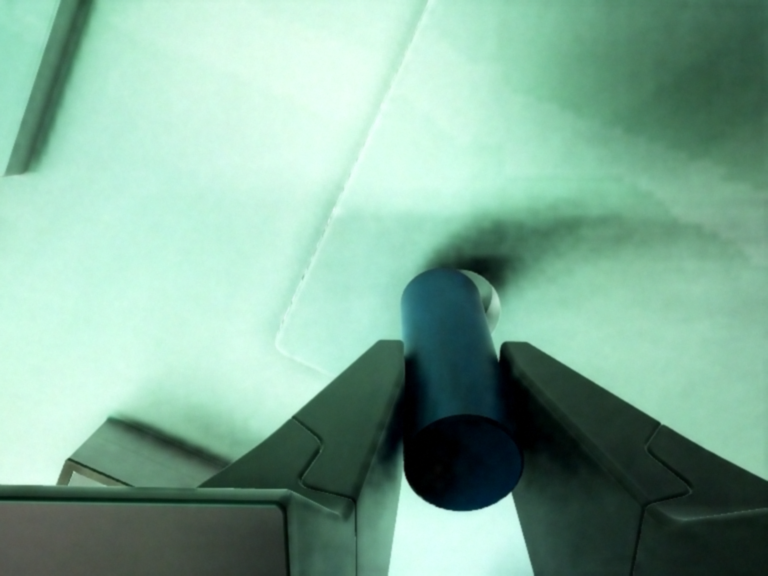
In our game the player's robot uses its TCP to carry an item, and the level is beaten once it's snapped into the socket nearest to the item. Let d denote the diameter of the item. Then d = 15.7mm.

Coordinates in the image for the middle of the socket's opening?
(457, 310)

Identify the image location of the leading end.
(440, 304)

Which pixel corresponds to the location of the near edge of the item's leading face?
(434, 267)

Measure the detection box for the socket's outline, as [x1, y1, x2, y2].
[415, 270, 499, 350]

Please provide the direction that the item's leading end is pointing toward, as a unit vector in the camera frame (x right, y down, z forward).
[0.01, -0.41, 0.91]

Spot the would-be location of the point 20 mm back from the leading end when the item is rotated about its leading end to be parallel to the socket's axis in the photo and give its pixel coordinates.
(444, 336)

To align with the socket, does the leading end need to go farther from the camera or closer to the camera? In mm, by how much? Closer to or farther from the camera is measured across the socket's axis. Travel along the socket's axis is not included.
3 mm farther

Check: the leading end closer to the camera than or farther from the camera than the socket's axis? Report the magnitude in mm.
3 mm closer

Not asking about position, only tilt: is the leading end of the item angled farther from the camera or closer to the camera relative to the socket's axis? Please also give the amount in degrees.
10° closer

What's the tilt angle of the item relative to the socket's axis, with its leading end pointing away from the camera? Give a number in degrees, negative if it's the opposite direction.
-10
